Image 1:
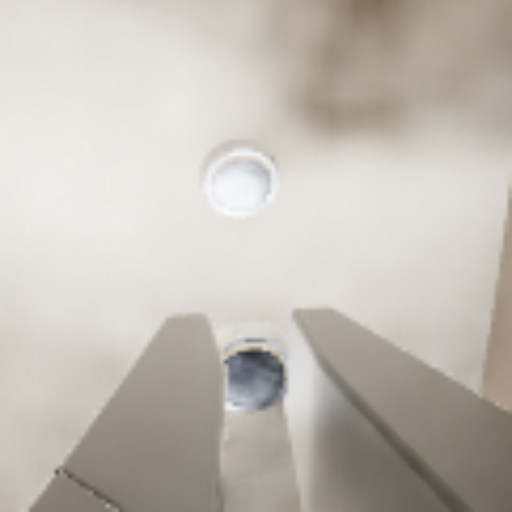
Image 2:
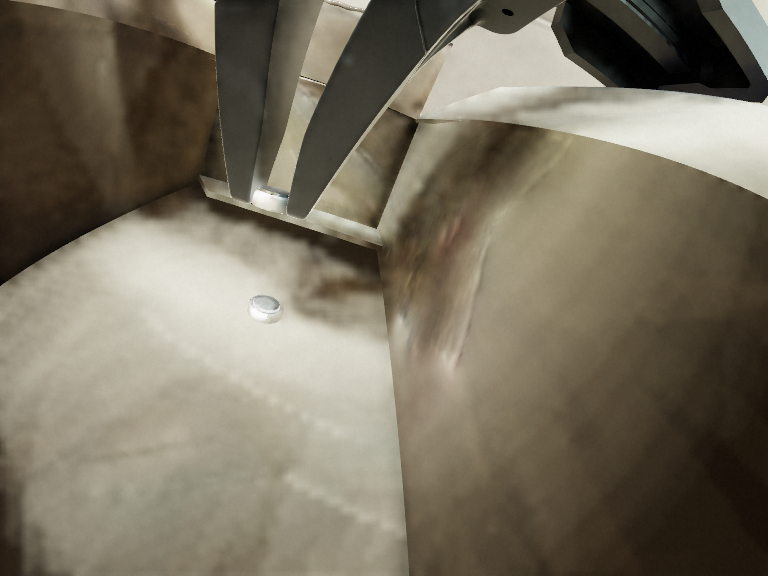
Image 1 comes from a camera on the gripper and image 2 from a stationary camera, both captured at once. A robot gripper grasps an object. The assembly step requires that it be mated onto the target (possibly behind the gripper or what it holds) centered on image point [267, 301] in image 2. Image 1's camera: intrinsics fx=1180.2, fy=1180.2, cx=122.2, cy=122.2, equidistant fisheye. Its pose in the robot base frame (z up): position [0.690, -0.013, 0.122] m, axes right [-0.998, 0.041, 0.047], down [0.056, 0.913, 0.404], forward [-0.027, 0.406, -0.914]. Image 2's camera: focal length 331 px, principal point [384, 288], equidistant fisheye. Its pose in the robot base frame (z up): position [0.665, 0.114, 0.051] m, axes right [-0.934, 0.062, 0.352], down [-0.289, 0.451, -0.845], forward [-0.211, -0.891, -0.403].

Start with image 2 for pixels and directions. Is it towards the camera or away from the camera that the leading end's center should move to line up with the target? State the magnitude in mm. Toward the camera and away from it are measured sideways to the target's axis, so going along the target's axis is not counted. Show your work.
Image 2: leading end at [271, 207], target at [267, 301]
Image 1: leading end at [246, 359], target at [242, 186]
Let g be the gap along the axis, d the offset away from image 2's camera, and s the offset to the right in image 2
s ≈ -3.8 mm
In image 2 it looks 18.0 mm out along the axis: 0.85 g + 0.53 d + 0.01 s = 18.0
In image 1 it looks 15.7 mm out along the axis: 0.47 g - 0.88 d + 0.09 s = 15.7
Solving: g = 24.4 mm, d = -5.2 mm
So: 5.2 mm away
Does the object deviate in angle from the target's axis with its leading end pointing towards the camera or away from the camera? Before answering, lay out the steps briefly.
Leading end at [271, 207]
10 mm back along its center line: [286, 157]
If it were straight, that would be at [285, 158]
The difference has a component of 0.6 px away from the camera
At about 0.74 px/mm, that's 0.6 / 0.74 = 0.8 mm
Its tail end leans asin(0.8 / 10) = 5° that way, so its leading end points towards the camera
So: towards
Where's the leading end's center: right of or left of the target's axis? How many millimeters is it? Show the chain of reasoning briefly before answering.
Leading end at [271, 207], target at [267, 301]
Gap along the axis ≈ 24.6 mm
Pushed straight on, it lands at [249, 310]
Its miss has a component of 15.9 px left
Scale that way ≈ 4.19 px/mm
Offset = 15.9 / 4.19 = 3.8 mm
So: 3.8 mm left
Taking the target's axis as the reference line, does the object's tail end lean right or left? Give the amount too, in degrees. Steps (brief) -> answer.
Leading end at [271, 207]
10 mm back along its center line: [286, 157]
If it were straight, that would be at [285, 158]
The difference has a component of 0.1 px right
At about 5.19 px/mm, that's 0.1 / 5.19 = 0.0 mm
Its tail end leans asin(0.0 / 10) = 0° that way
So: 0°
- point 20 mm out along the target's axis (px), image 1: [271, 281]
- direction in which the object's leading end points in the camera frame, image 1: [-0.03, -0.33, 0.94]
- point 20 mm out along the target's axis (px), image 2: [285, 224]
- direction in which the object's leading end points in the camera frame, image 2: [-0.34, 0.88, 0.33]
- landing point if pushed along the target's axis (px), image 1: [216, 232]
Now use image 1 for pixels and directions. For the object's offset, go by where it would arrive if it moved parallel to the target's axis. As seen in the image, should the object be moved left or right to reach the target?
Right
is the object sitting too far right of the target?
no
